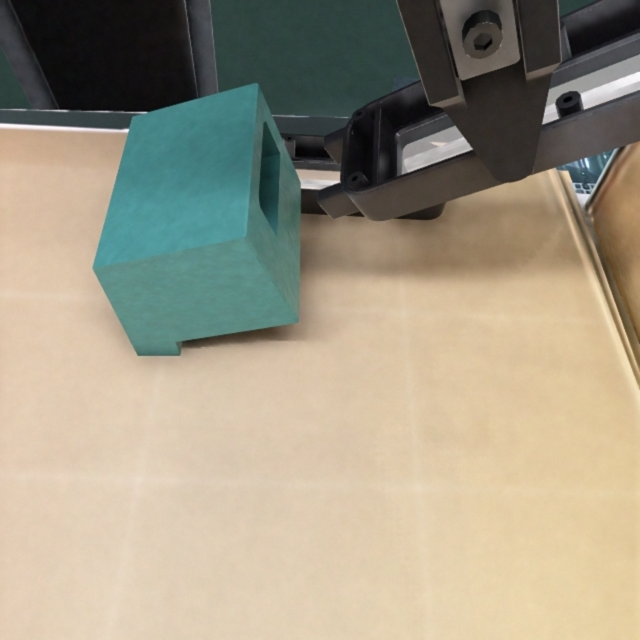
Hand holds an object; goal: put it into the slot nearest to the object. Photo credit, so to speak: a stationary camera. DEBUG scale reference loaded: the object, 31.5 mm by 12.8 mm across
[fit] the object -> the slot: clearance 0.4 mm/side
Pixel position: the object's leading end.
[327, 177]
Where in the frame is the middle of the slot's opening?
[270, 176]
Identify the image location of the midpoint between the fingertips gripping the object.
[515, 123]
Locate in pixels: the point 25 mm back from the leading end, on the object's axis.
[412, 144]
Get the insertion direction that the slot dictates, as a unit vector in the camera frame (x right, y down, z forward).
[-0.96, 0.15, 0.23]
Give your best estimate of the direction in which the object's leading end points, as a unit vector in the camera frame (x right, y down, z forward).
[-0.84, 0.19, 0.50]
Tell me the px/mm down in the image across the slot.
3.8
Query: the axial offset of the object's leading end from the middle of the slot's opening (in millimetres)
14.7 mm
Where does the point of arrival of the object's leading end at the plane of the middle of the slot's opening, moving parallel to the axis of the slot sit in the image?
[276, 188]
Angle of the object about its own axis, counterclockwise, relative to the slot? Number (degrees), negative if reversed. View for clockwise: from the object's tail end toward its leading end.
1
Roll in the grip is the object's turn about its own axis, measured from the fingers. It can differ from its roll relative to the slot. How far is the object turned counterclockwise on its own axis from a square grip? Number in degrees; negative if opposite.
1
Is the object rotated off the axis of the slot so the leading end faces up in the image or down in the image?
down
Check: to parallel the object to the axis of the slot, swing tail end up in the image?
no
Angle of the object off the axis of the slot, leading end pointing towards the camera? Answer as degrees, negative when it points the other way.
-15
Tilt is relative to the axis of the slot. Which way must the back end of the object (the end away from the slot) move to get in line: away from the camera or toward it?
Away from the camera
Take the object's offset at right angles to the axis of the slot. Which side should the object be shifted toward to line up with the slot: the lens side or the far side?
the lens side
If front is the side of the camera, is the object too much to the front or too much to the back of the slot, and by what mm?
Too much to the back, 3.7 mm.
